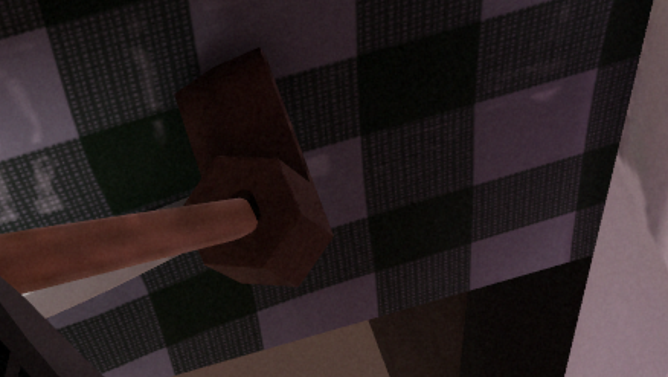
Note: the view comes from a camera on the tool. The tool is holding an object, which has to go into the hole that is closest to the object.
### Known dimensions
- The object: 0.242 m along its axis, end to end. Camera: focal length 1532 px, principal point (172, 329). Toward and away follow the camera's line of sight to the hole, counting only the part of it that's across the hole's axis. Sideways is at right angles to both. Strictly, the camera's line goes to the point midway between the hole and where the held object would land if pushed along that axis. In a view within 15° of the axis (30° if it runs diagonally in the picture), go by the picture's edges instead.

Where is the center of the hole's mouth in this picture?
(239, 211)
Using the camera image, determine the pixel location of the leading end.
(238, 218)
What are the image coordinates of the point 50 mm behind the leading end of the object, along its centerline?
(151, 236)
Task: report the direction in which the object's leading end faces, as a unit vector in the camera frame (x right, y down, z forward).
[0.28, -0.12, 0.95]
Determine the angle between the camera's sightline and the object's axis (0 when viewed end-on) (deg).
14°
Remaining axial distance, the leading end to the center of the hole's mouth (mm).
11.2 mm
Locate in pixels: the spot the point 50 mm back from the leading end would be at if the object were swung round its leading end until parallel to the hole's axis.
(115, 144)
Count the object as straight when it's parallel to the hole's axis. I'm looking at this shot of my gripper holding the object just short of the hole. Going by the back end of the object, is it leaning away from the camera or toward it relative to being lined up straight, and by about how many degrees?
Toward the camera, 13°
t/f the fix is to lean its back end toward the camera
false
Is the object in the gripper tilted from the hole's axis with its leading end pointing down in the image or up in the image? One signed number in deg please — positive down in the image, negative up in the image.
-9
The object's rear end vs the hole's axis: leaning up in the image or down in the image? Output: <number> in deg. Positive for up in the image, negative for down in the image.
-9
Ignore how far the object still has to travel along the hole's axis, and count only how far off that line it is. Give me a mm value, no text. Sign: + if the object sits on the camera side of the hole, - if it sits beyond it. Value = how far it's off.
5.3
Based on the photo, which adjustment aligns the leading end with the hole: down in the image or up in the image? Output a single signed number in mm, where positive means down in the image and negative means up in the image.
-1.2
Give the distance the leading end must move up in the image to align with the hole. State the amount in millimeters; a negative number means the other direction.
1.2
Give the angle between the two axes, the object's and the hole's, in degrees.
16°
